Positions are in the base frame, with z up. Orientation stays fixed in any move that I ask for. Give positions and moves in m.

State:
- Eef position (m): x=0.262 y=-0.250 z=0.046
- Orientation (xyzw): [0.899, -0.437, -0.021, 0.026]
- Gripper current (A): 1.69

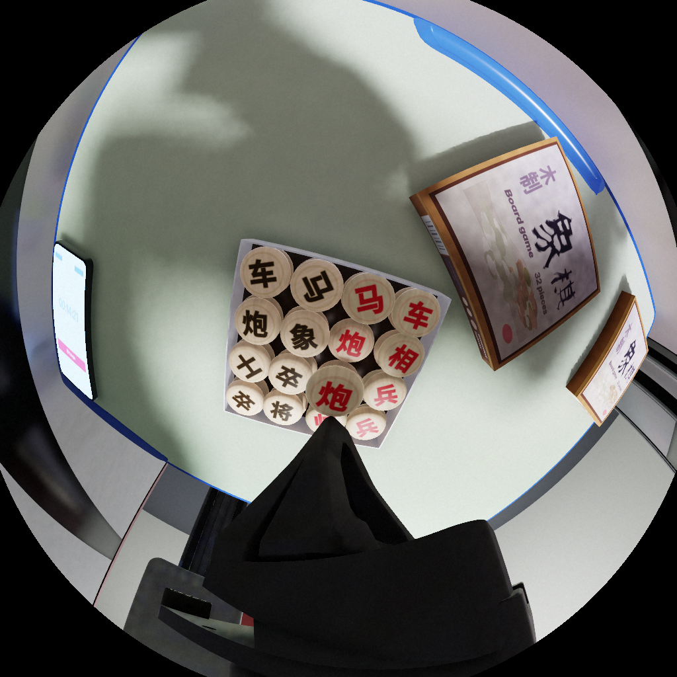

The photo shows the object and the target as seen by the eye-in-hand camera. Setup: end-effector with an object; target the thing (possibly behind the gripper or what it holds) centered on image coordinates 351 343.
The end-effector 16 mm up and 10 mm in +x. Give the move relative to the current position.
x=0.010 y=0.000 z=0.016

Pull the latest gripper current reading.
1.69 A
